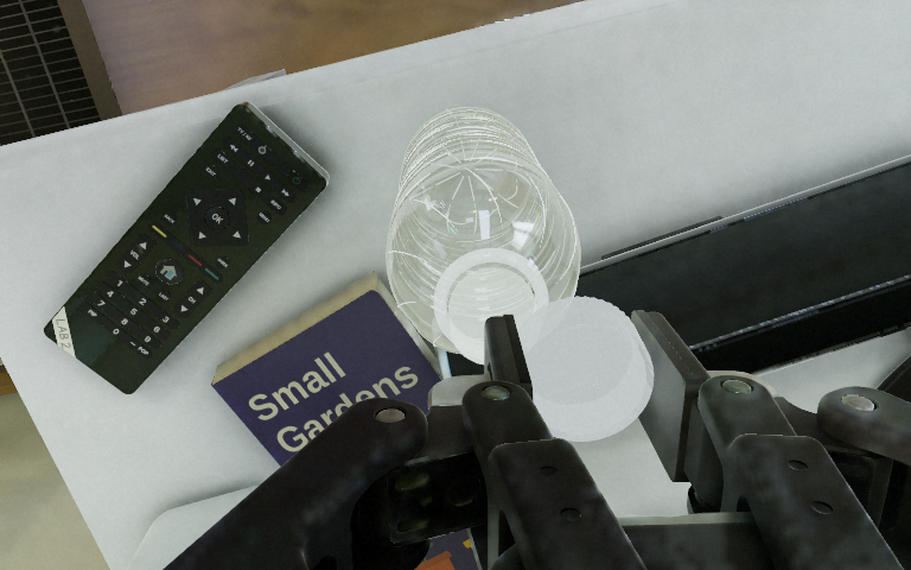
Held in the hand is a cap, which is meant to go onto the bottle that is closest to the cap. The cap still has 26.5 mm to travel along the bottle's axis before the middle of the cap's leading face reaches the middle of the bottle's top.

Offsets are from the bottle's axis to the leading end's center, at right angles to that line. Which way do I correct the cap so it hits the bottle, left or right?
left
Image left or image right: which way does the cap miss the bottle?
Image right
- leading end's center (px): (575, 355)
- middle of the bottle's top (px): (495, 325)
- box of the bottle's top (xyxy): [449, 282, 540, 366]
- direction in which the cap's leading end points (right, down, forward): [-0.02, -0.38, 0.92]
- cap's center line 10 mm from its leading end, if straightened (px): (583, 376)
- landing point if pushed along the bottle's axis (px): (557, 308)
